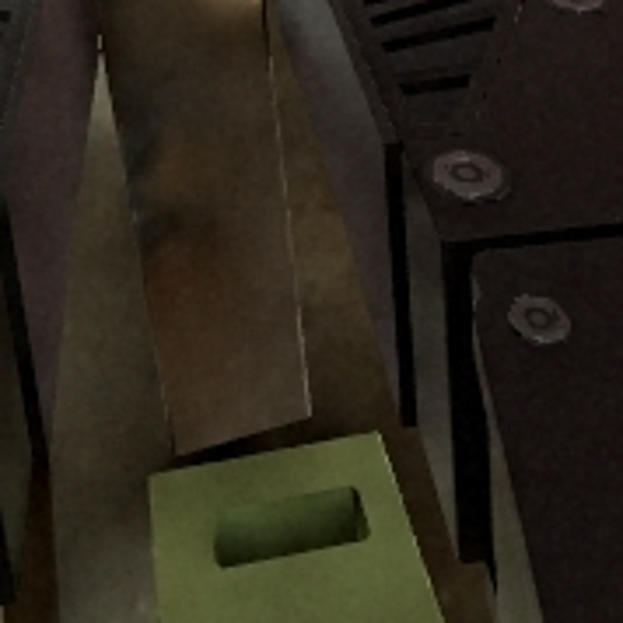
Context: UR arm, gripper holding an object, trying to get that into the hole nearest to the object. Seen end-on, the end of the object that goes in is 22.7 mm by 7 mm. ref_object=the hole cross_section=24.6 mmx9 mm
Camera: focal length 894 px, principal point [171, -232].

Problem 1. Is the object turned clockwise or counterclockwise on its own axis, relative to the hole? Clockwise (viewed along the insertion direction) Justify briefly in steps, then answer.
Across its leading end, its midline runs from [170, 440] to [307, 406]
Matched to the hole, that would run from [170, 436] to [308, 410]
So it's rolled about 4° counterclockwise
=> Counterclockwise
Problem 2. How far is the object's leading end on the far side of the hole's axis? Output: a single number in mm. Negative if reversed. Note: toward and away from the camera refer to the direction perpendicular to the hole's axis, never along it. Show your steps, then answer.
Leading end at [239, 423], hole at [288, 525]
Gap along the axis ≈ 19.6 mm
Pushed straight in, it lands at [254, 527]
Its miss has a component of 3.2 px farther from the camera
Scale that way ≈ 6.38 px/mm
Offset = 3.2 / 6.38 = 0.5 mm
=> 0.5
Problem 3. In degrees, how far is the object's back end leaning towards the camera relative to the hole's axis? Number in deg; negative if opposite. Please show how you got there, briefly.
Leading end at [239, 423]
50 mm back along its center line: [199, 133]
If it were straight, that would be at [198, 133]
The difference has a component of 0.4 px closer to the camera
At about 3.96 px/mm, that's 0.4 / 3.96 = 0.1 mm
Its back end leans asin(0.1 / 50) = 0° that way
=> 0
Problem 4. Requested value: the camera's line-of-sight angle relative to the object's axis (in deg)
43
